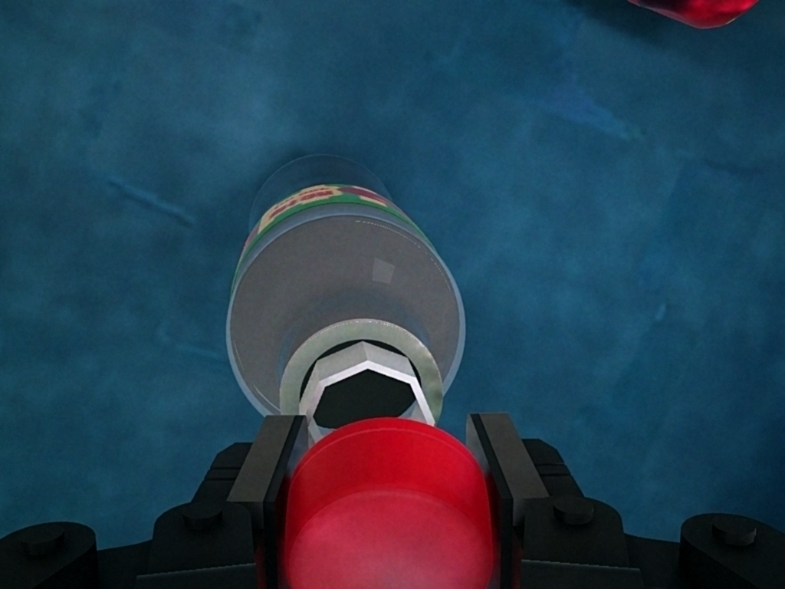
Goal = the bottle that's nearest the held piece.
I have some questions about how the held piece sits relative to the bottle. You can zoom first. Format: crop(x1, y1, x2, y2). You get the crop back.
crop(250, 229, 610, 589)
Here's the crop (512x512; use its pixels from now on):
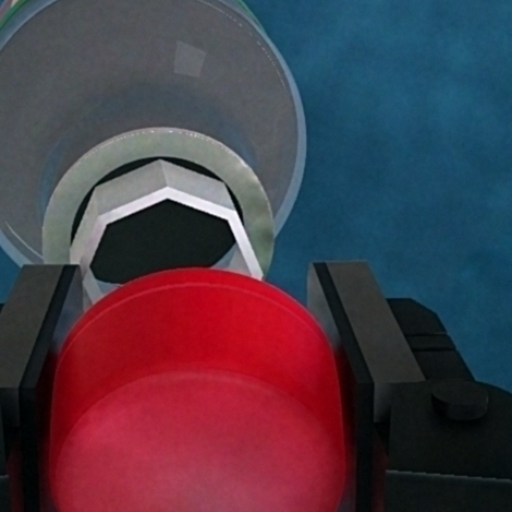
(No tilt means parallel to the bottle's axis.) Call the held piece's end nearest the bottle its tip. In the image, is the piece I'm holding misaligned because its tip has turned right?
Yes
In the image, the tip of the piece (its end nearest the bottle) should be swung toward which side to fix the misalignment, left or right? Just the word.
left
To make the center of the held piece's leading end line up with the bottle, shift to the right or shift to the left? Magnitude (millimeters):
0 mm
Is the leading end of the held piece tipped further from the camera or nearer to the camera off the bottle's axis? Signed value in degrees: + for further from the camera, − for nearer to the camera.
-9.5
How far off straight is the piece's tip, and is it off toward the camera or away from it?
9.5°, toward the camera
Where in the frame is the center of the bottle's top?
(167, 278)
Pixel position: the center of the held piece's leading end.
(196, 386)
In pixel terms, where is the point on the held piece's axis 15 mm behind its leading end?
(197, 483)
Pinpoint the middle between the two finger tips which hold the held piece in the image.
(195, 357)
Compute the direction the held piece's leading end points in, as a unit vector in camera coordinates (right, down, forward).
[-0.01, -0.42, 0.91]
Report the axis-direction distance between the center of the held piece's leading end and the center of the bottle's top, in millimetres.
30 mm
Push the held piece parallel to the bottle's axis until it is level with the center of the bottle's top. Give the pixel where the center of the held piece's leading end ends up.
(171, 279)
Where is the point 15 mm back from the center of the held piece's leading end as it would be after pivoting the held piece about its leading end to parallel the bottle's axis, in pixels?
(212, 458)
